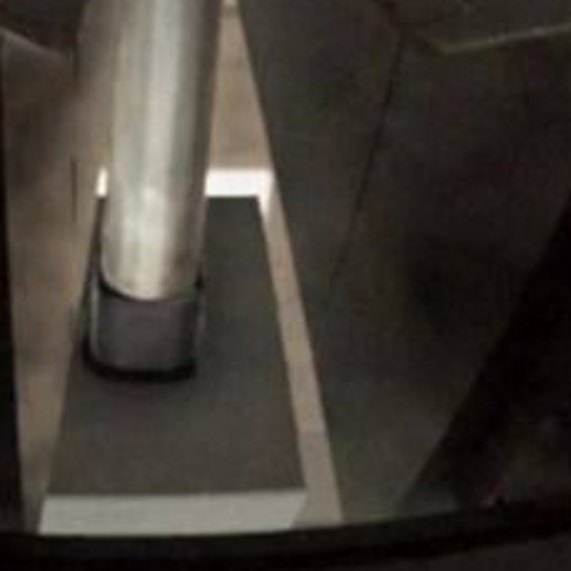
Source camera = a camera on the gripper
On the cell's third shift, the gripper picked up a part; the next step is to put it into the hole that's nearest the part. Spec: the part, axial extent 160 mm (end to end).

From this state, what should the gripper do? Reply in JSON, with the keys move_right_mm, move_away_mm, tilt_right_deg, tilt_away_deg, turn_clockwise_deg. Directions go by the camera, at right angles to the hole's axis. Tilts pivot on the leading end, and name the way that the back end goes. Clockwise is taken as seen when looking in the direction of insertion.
{"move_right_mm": -0.3, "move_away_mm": 2.0, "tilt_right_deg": 3, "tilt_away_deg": -10, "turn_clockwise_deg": 0}
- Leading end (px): (144, 339)
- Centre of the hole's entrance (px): (143, 334)
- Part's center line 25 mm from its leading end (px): (154, 206)
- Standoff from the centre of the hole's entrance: 1.8 mm
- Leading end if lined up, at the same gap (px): (144, 327)
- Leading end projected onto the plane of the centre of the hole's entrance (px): (142, 345)
